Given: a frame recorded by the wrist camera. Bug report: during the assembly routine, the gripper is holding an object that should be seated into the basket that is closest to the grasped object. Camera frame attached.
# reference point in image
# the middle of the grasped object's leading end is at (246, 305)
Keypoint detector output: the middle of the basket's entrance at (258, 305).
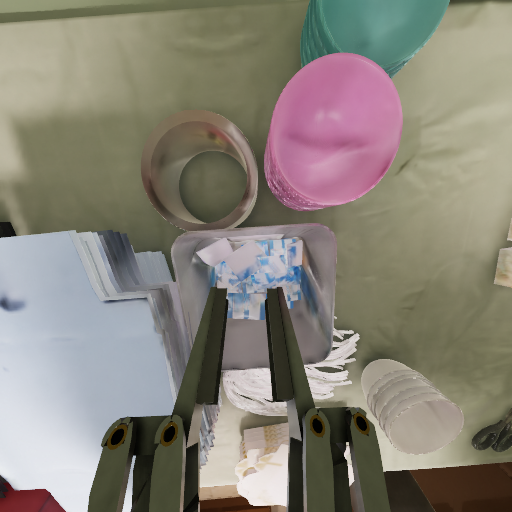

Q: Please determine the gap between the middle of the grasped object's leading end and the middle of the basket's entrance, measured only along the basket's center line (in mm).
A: 4.2 mm
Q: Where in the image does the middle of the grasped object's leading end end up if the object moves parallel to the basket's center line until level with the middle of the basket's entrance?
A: (246, 302)
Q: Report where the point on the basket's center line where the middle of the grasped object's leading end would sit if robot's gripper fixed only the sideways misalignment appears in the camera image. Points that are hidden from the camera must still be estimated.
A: (258, 308)
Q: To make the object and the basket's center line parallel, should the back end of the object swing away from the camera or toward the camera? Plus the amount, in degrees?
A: away, 6.9°
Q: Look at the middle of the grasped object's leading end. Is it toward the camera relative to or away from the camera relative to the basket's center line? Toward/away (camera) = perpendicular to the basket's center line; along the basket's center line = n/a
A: toward
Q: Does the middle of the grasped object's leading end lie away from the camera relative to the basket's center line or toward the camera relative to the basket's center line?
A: toward
